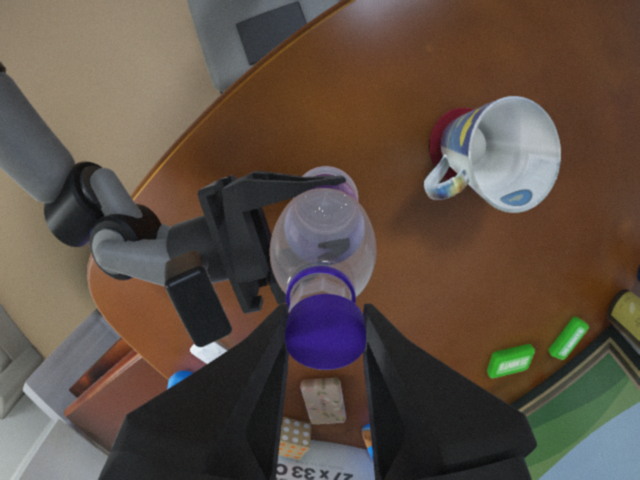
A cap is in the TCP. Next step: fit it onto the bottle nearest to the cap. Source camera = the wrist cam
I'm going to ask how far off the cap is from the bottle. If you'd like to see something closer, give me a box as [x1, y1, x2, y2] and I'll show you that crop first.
[260, 240, 410, 390]
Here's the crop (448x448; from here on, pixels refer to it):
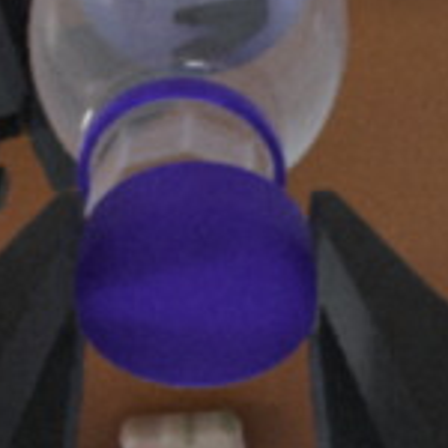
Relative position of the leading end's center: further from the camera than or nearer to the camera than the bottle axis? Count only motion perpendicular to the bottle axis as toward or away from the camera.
Further
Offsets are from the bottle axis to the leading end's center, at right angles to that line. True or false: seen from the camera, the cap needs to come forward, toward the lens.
True
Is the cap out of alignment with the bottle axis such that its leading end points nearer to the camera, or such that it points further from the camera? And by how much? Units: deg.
4° nearer
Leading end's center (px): [196, 252]
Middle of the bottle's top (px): [179, 223]
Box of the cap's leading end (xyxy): [81, 160, 311, 330]
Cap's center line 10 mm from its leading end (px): [196, 306]
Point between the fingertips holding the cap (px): [197, 227]
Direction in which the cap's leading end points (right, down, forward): [0.01, -0.43, 0.90]
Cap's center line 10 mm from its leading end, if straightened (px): [195, 301]
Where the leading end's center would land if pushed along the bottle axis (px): [196, 240]
